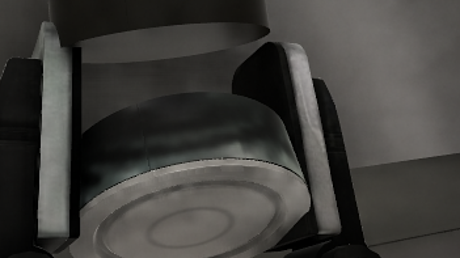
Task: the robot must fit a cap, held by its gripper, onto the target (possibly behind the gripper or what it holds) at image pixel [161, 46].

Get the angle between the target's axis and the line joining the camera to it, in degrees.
82 deg

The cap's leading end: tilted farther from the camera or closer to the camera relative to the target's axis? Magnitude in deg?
Farther, 33 deg

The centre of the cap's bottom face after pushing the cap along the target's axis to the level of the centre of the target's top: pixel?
[162, 45]

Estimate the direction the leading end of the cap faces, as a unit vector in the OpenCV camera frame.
[-0.14, -0.72, 0.68]

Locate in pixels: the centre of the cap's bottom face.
[176, 161]

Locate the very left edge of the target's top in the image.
[54, 58]

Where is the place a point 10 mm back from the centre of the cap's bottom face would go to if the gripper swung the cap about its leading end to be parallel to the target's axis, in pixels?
[182, 219]

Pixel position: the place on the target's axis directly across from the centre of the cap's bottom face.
[174, 161]

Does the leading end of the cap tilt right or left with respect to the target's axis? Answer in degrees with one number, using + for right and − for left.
-5

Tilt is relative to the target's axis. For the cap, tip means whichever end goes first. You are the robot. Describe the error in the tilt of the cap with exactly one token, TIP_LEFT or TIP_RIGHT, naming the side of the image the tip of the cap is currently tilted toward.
TIP_LEFT

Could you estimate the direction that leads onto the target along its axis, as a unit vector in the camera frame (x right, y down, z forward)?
[-0.10, -0.98, 0.18]

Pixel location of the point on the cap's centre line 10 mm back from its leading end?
[187, 213]
